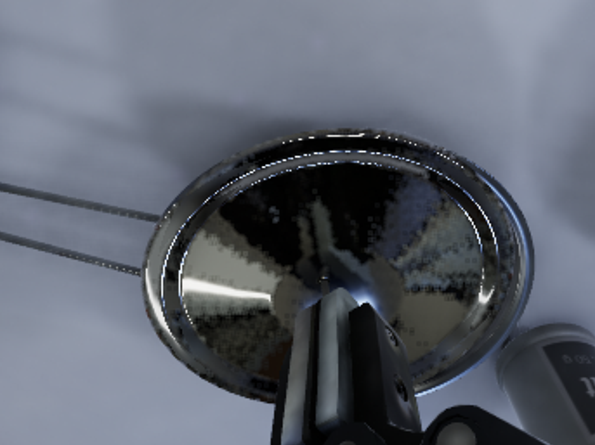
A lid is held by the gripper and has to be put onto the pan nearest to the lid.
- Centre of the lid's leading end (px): (349,287)
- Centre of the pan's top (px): (369,295)
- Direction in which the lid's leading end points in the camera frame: [-0.14, -0.52, 0.84]
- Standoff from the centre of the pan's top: 6.0 mm
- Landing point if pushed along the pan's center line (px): (348,274)
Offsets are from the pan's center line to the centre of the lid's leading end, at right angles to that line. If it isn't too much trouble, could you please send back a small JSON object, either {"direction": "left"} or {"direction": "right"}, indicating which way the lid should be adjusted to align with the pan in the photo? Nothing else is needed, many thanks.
{"direction": "right"}
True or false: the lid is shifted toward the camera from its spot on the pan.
True
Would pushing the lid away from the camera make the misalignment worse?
No
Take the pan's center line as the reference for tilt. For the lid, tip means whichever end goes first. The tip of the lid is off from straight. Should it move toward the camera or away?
away
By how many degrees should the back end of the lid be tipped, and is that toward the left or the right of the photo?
3°, toward the left.
